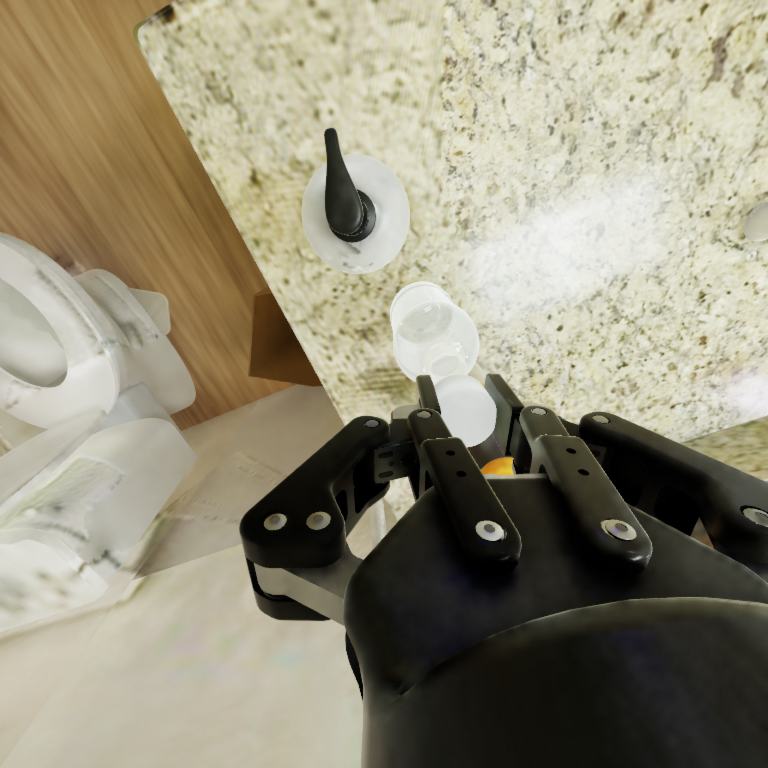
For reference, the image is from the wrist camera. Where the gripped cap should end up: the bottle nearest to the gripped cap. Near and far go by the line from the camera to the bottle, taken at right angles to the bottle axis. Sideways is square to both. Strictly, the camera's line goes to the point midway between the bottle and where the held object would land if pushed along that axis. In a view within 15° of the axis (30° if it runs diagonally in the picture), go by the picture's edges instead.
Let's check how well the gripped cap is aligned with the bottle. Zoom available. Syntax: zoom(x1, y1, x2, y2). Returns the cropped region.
zoom(390, 310, 510, 430)
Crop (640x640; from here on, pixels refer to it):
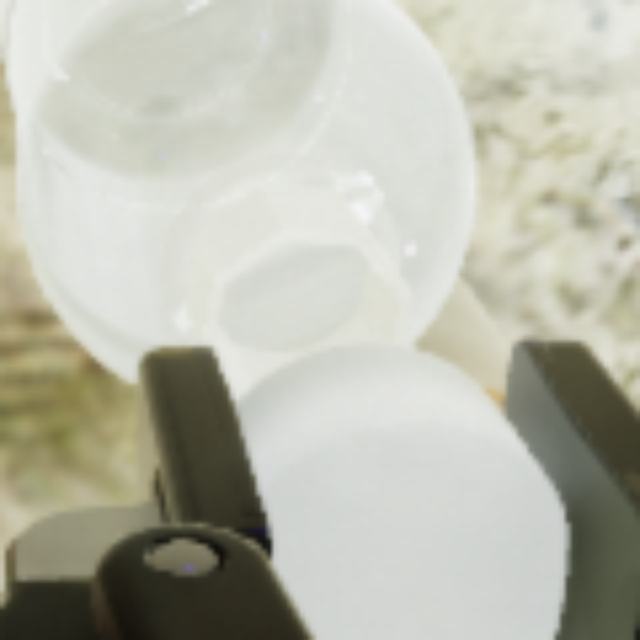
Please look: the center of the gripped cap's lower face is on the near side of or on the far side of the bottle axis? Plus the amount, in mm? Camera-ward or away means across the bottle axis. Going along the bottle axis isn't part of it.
near side, 1.3 mm
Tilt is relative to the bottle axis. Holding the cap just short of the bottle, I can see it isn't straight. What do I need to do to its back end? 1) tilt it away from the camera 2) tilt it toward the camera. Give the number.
1
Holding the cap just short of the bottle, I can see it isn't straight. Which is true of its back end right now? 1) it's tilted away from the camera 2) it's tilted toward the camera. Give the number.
2
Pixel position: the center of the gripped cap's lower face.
(357, 496)
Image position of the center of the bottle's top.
(306, 327)
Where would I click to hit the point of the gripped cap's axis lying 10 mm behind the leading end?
(380, 542)
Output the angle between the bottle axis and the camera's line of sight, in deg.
24°
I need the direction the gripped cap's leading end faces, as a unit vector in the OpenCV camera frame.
[0.00, -0.34, 0.94]
